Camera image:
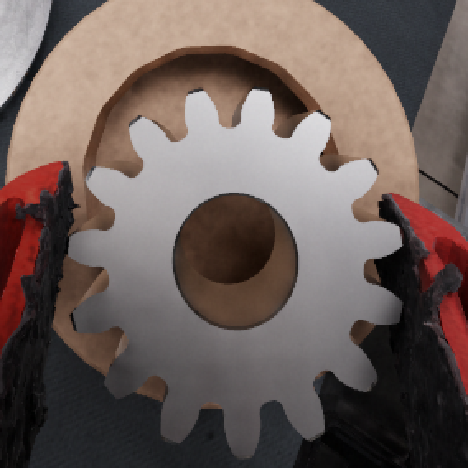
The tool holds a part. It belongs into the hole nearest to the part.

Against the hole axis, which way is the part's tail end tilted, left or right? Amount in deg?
left, 0.3 deg
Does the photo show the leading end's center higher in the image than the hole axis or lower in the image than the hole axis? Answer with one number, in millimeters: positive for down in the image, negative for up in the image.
8.2
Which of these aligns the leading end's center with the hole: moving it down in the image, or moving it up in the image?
up
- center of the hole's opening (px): (211, 174)
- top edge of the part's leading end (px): (225, 95)
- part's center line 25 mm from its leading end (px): (235, 259)
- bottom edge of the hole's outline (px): (212, 317)
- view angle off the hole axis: 4.5 deg
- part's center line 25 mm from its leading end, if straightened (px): (236, 264)
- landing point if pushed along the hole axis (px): (226, 226)
